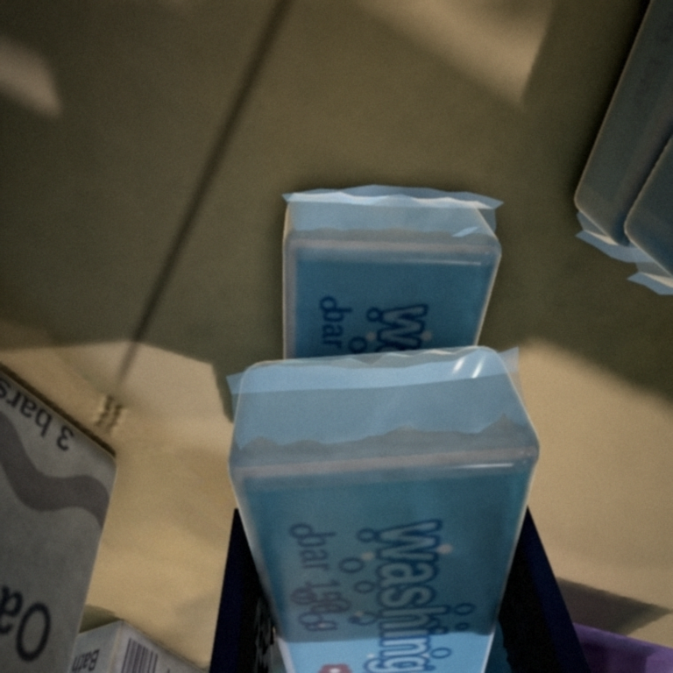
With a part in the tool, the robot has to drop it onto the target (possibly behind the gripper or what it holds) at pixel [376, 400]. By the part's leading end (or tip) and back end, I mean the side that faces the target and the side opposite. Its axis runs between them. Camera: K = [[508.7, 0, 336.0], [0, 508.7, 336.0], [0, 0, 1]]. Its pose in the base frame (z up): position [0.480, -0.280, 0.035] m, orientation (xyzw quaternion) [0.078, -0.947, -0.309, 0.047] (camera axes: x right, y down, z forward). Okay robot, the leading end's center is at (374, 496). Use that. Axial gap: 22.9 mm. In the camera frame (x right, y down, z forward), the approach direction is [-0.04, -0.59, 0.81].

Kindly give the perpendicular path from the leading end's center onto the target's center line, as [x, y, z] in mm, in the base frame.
[-0.2, -11.5, 0.0]

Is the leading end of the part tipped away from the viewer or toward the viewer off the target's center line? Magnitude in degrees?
away, 0.2°

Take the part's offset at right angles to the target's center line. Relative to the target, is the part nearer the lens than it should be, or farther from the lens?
Farther

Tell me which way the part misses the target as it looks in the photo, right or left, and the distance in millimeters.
Left, 3.8 millimeters

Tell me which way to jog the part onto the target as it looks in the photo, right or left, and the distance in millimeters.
Right, 3.8 millimeters

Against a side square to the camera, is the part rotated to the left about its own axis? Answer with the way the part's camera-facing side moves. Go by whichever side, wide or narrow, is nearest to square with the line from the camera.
no

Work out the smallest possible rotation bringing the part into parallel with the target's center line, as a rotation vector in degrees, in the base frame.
[0, 0, 0]

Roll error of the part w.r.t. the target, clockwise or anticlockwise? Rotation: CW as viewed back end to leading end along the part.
anticlockwise

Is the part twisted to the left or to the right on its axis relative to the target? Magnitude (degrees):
left, 6.9°

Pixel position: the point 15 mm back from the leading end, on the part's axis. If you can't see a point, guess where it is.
(380, 552)

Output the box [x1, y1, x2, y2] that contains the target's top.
[288, 242, 502, 504]

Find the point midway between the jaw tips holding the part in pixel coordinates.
(377, 527)

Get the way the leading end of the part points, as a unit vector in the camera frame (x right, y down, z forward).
[-0.04, -0.59, 0.81]

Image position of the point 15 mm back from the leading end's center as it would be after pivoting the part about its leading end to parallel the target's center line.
(381, 552)

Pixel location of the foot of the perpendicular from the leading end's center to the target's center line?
(385, 467)
